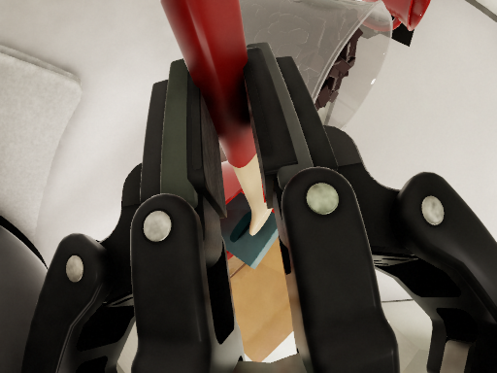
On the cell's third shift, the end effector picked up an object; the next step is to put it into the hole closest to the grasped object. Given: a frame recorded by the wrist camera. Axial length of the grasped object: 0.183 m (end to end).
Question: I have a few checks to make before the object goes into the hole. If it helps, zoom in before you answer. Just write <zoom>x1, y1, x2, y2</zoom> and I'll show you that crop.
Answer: <zoom>210, 170, 330, 290</zoom>
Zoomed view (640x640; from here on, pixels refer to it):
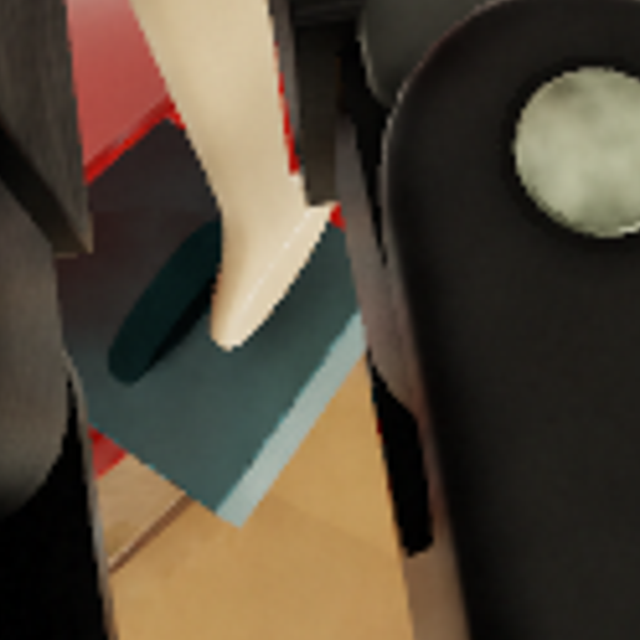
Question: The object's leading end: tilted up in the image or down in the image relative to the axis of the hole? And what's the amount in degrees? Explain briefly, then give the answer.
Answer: Leading end at (279, 283)
50 mm back along its center line: (255, 194)
If it were straight, that would be at (255, 185)
The difference has a component of 8.4 px down in the image
At about 7.79 px/mm, that's 8.4 / 7.79 = 1.1 mm
Its rear end leans asin(1.1 / 50) = 1° that way, so its leading end points up in the image
Answer: up, 1°
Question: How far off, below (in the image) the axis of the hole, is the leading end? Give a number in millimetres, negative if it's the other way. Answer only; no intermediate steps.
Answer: 1.7
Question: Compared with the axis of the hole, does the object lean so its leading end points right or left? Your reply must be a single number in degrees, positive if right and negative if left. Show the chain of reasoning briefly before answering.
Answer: Leading end at (279, 283)
50 mm back along its center line: (255, 194)
If it were straight, that would be at (255, 185)
The difference has a component of 0.5 px right
At about 8.19 px/mm, that's 0.5 / 8.19 = 0.1 mm
Its rear end leans asin(0.1 / 50) = 0° that way
Answer: 0
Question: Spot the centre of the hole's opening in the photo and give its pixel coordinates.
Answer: (174, 301)
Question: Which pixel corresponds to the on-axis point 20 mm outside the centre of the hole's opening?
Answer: (157, 273)
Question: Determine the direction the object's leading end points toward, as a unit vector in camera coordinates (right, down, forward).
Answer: [0.11, 0.37, 0.92]
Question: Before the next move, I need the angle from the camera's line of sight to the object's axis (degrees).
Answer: 13°
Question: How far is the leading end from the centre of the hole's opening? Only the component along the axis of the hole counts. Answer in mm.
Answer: Can't tell exactly from this far: roughly 12 to 34 mm. A closer look would help.
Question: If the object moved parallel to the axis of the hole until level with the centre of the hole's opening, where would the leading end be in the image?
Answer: (285, 307)
